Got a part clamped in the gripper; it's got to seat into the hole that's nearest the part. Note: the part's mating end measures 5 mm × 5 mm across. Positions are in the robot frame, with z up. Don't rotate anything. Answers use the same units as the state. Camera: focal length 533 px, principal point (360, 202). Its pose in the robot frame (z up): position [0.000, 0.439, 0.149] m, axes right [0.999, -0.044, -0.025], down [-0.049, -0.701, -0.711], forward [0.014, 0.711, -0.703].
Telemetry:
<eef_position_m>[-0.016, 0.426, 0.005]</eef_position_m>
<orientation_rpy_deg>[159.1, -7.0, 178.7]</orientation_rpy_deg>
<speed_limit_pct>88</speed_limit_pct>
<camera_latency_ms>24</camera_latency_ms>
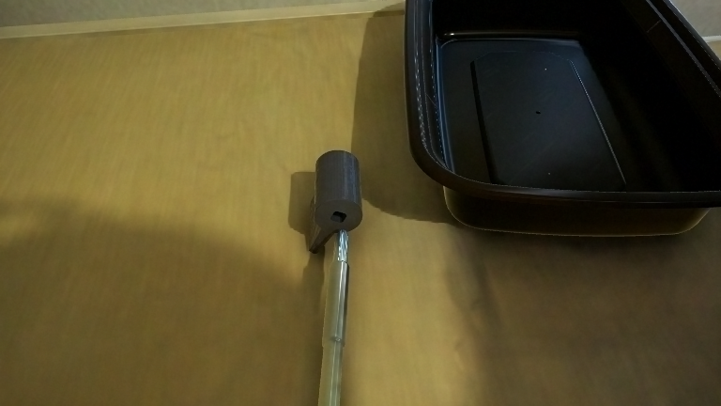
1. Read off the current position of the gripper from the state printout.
[-0.016, 0.426, 0.005]
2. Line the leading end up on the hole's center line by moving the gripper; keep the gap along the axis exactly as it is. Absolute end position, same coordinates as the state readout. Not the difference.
[-0.017, 0.426, 0.010]
